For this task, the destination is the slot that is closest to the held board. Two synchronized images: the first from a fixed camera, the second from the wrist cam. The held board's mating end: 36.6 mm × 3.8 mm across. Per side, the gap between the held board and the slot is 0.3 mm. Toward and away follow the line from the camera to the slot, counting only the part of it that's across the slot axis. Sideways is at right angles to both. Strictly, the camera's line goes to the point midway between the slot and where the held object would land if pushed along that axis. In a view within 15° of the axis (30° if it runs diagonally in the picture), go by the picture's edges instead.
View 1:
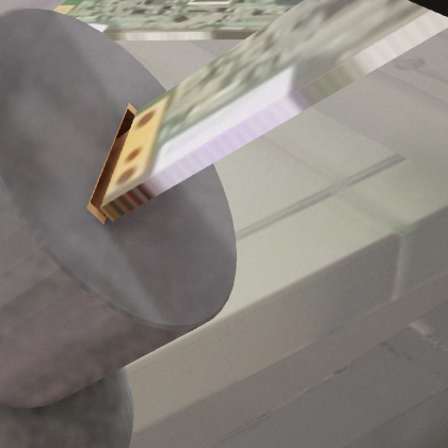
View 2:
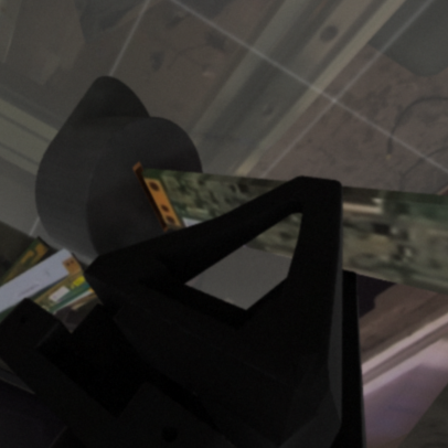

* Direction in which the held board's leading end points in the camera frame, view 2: [-0.70, -0.11, 0.71]
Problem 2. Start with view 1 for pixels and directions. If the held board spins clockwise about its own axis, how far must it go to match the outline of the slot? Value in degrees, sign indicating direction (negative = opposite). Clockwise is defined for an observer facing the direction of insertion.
1
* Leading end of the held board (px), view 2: [157, 199]
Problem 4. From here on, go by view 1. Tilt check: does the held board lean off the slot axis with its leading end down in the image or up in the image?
Up
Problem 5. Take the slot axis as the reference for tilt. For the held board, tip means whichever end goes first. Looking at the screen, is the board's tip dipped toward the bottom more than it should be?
No
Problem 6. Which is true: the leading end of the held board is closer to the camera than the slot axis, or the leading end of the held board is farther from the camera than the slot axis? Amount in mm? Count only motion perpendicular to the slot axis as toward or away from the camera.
Closer, 0.9 mm
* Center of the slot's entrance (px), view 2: [152, 198]
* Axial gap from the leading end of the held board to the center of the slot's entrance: 1.3 mm
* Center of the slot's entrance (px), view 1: [117, 159]
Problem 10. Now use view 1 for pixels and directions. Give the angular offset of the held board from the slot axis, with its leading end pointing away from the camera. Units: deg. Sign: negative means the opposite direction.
0
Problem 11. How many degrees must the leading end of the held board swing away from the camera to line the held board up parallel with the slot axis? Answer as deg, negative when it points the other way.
0
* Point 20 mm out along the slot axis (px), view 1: [186, 109]
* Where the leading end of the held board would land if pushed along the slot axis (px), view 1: [120, 166]
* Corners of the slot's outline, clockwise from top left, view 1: [127, 108], [140, 121], [105, 217], [90, 202]
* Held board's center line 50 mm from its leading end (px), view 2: [247, 215]
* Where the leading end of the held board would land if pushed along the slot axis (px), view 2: [155, 199]
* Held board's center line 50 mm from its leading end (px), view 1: [326, 37]
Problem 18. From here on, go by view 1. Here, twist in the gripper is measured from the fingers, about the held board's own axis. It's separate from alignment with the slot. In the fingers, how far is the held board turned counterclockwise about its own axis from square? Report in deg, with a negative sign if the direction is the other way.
0
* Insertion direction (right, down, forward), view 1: [-0.65, 0.46, 0.60]
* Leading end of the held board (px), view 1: [124, 163]
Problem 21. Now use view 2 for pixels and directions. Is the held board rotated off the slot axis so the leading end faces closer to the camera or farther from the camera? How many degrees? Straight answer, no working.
Closer, 2 deg
